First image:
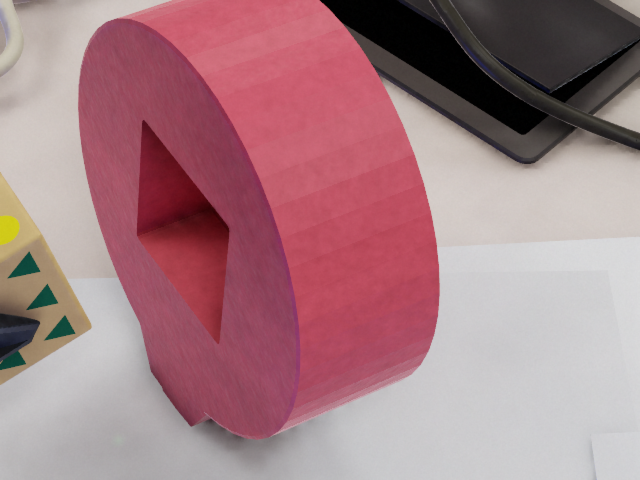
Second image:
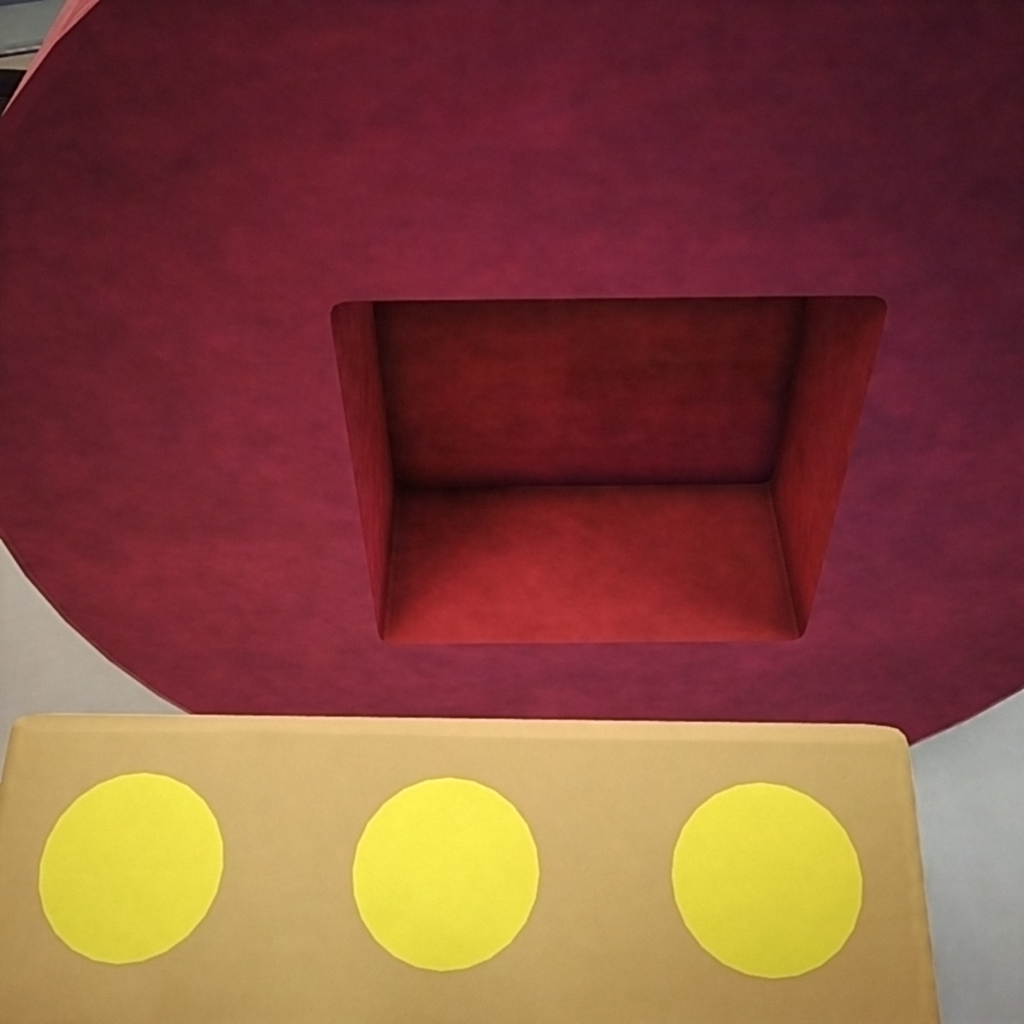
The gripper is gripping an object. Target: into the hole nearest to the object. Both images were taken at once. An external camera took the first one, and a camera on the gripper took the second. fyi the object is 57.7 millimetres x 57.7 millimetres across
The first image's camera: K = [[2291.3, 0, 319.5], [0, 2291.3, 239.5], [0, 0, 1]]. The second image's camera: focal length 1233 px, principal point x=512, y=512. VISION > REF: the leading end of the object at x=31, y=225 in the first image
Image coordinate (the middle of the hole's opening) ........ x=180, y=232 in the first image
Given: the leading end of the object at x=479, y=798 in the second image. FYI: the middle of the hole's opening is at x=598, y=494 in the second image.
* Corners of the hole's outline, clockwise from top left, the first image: x=142, y=117, x=229, y=228, x=219, y=346, x=136, y=236
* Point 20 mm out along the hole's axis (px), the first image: x=129, y=251
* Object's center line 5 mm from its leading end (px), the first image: x=18, y=233
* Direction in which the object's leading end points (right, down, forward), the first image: [0.84, -0.52, 0.14]
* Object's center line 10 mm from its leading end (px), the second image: x=474, y=923
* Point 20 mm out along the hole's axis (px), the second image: x=606, y=624
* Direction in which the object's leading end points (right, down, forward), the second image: [0.02, -0.91, 0.40]
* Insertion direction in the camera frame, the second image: [0.00, -0.73, 0.69]
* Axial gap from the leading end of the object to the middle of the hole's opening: 50 mm
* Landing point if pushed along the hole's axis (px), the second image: x=488, y=401
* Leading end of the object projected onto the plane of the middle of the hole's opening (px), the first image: x=164, y=177
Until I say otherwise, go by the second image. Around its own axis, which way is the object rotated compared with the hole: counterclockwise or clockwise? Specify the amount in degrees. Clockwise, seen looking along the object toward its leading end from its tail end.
1° counterclockwise
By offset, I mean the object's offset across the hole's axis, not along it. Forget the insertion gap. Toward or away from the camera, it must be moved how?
Away from the camera
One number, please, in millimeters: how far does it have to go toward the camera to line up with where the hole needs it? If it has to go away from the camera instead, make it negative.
-15 mm
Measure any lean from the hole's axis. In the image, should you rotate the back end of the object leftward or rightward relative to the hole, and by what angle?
Rightward, 2°
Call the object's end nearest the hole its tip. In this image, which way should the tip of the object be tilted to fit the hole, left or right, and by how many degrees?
Left, 2 degrees
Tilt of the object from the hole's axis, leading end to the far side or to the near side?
Near side
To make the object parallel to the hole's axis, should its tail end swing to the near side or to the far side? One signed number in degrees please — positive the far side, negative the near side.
-20
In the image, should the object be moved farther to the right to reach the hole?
Yes
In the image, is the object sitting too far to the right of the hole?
No
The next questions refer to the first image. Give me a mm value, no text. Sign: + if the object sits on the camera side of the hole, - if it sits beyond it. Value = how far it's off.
3
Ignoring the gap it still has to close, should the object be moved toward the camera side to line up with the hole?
No
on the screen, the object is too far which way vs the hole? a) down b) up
b
